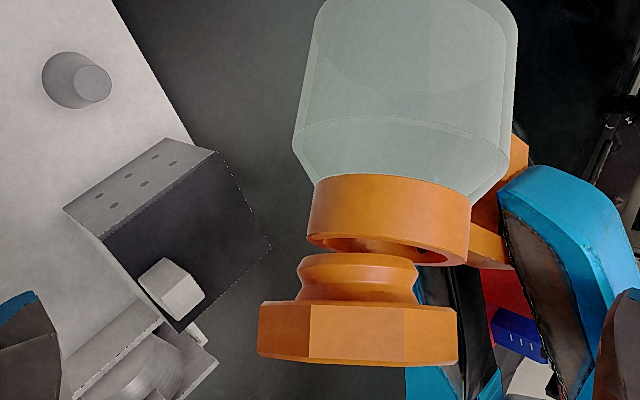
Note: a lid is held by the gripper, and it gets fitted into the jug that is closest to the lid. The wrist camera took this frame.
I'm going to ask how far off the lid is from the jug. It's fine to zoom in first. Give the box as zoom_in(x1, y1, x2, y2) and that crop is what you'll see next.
zoom_in(170, 100, 470, 400)
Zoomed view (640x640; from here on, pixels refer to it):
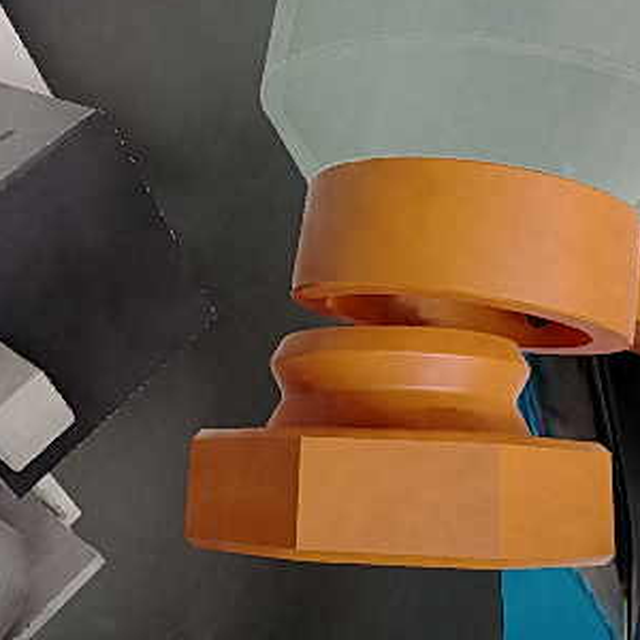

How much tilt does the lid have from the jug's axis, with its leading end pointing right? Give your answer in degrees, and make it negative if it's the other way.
-7.3

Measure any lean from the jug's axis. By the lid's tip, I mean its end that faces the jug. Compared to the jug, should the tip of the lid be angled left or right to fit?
Right.

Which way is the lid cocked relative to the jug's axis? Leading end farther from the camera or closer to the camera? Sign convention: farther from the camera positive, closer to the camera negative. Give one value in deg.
1.3

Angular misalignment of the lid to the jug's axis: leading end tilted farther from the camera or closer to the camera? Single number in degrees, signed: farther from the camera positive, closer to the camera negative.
1.3

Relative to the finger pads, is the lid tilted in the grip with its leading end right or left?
right

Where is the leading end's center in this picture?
x=398, y=344

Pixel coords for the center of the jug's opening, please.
x=456, y=323

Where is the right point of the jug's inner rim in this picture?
x=592, y=343

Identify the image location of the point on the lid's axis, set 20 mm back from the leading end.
x=396, y=522

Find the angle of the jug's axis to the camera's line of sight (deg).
81.6°

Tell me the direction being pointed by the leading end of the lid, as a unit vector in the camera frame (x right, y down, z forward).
[0.04, -0.96, 0.27]

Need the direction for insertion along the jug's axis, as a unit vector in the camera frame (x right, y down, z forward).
[0.16, -0.96, 0.23]

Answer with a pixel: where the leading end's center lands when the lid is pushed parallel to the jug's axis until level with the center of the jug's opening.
x=403, y=314

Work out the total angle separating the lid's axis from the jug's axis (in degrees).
7.4°

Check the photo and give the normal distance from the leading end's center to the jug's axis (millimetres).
6.4 mm
